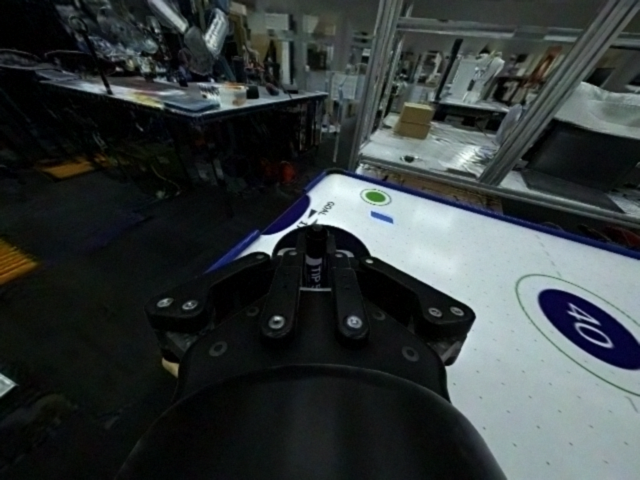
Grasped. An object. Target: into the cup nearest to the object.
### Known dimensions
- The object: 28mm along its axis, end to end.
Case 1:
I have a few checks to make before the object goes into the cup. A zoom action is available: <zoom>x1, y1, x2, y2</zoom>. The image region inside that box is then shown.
<zoom>200, 160, 430, 390</zoom>
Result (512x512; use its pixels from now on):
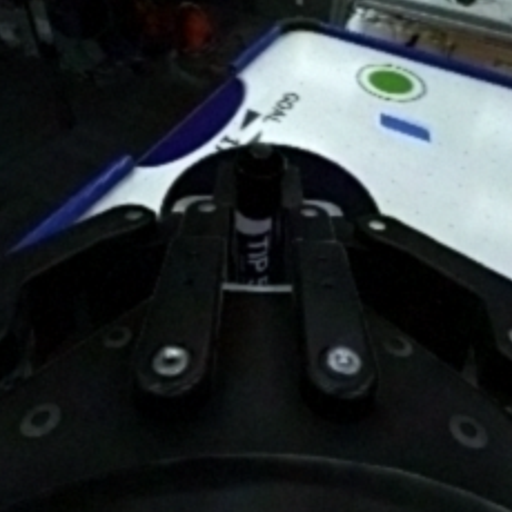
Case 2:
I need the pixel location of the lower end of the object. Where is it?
(256, 205)
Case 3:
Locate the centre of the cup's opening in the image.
(273, 214)
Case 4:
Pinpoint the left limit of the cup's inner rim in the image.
(166, 201)
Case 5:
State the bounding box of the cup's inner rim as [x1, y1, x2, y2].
[162, 145, 380, 314]
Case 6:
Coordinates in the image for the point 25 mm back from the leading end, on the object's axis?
(260, 156)
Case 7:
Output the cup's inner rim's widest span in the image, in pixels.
218 px
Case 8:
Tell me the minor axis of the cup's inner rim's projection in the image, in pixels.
168 px
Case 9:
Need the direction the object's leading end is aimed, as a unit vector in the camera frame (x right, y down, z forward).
[-0.07, 0.73, 0.68]
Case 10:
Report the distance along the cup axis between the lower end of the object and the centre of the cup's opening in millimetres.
4.7 mm
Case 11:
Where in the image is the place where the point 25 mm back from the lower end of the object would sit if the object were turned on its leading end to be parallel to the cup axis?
(261, 157)
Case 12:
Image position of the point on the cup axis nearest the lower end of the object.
(274, 206)
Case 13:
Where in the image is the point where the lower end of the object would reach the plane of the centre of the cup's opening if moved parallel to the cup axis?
(256, 213)
